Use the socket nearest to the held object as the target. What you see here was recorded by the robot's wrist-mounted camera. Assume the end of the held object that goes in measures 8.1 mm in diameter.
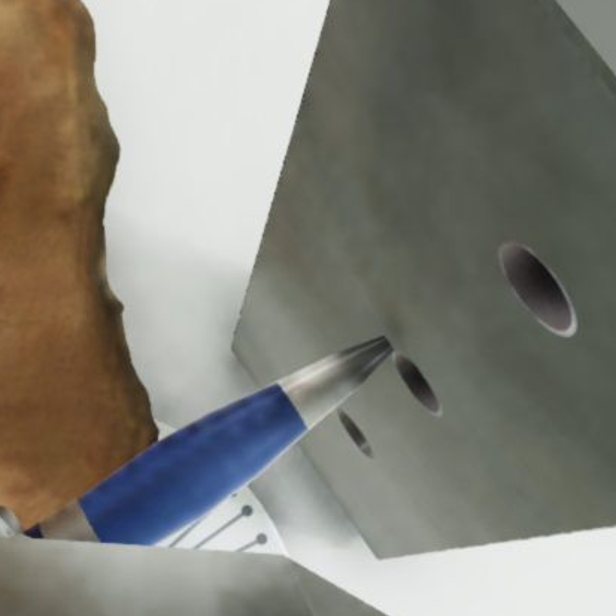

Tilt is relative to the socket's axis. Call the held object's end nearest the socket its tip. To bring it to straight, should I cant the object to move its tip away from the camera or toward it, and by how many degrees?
Tip away from the camera, 7°
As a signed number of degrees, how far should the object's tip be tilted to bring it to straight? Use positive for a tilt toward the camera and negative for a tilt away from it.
-7°
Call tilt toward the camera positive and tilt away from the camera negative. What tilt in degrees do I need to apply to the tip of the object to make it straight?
-7°
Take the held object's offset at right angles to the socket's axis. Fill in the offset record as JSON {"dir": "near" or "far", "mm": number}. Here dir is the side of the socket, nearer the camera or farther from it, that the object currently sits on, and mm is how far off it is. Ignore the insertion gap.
{"dir": "near", "mm": 5.5}
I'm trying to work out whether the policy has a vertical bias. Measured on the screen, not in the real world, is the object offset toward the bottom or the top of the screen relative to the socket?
Top
